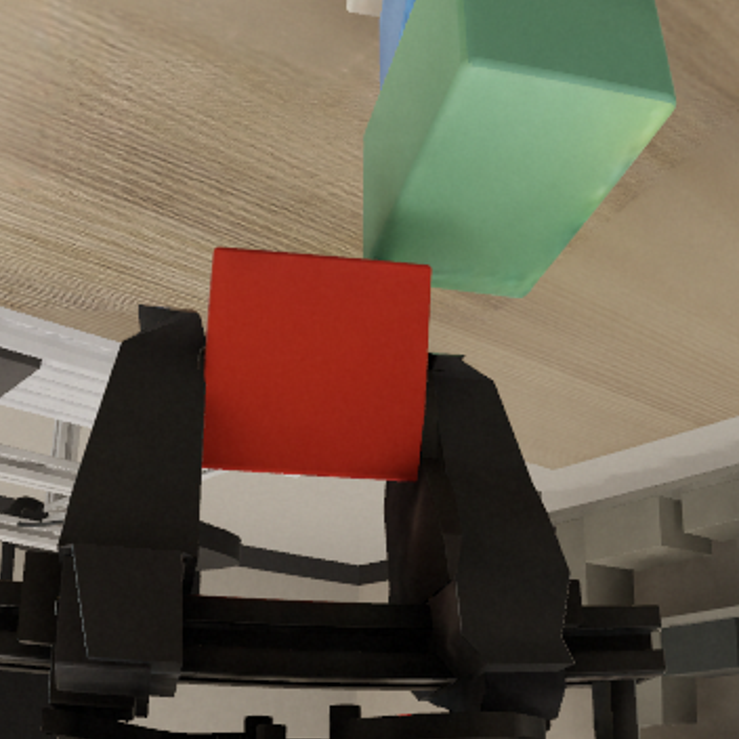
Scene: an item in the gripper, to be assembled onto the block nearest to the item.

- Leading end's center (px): (311, 274)
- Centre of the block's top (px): (501, 205)
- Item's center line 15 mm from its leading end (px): (305, 374)
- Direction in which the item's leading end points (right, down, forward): [0.06, -0.99, 0.13]
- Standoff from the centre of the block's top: 6.2 mm
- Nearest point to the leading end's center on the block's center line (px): (504, 243)
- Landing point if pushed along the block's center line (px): (313, 238)
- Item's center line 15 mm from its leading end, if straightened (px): (308, 368)
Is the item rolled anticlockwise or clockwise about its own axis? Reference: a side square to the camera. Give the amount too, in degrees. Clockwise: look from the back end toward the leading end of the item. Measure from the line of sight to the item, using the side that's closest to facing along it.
6° clockwise
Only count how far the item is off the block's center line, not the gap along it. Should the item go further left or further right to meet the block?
right
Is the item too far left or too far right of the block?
left
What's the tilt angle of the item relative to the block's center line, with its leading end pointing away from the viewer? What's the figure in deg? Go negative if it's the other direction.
-16
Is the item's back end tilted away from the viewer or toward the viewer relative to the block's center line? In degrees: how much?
16° away
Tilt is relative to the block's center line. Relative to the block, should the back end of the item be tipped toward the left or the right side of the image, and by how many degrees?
Toward the right side, 3 degrees
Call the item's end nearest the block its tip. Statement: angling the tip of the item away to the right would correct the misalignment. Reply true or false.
false
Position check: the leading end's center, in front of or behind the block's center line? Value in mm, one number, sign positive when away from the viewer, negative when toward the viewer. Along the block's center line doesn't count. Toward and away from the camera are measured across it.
+9.1
